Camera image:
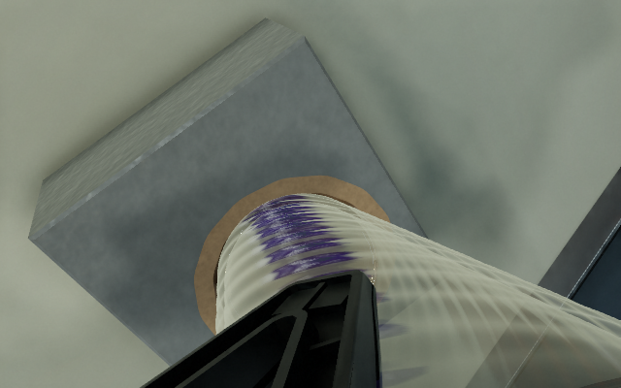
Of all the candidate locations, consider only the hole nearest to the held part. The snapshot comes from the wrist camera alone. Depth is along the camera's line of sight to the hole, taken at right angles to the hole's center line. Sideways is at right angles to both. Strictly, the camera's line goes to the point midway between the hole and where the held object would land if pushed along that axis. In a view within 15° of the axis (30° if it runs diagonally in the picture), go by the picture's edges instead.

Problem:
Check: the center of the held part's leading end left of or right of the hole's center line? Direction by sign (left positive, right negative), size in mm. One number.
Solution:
0

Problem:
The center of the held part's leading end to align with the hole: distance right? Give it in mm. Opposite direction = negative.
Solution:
0

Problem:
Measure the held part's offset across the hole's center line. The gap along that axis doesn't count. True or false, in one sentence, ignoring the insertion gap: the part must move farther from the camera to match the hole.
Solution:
True, it must move farther from the camera.

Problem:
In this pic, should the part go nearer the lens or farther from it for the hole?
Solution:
Farther

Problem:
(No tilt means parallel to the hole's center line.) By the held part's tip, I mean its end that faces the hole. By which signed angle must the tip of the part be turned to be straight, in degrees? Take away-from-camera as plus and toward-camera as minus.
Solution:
-12°

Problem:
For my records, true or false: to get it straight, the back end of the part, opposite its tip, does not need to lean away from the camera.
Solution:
False

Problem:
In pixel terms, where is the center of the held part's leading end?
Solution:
[299, 272]

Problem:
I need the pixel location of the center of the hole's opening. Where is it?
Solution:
[300, 273]

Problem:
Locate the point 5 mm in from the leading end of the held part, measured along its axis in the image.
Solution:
[302, 277]

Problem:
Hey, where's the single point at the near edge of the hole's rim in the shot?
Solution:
[260, 207]

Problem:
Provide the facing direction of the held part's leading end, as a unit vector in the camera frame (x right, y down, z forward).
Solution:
[-0.23, -0.20, 0.95]

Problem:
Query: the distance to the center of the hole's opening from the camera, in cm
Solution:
21.3 cm

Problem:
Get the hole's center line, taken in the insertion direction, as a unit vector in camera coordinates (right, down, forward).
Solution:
[-0.31, -0.38, 0.87]

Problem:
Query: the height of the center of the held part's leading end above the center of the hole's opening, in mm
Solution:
6

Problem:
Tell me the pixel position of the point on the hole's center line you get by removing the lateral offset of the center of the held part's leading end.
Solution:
[305, 281]

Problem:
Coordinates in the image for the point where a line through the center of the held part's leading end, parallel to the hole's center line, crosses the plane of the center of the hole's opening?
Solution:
[294, 264]

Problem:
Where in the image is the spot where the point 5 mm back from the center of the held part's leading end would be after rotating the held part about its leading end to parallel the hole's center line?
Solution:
[303, 279]

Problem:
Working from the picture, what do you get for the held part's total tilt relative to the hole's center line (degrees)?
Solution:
12
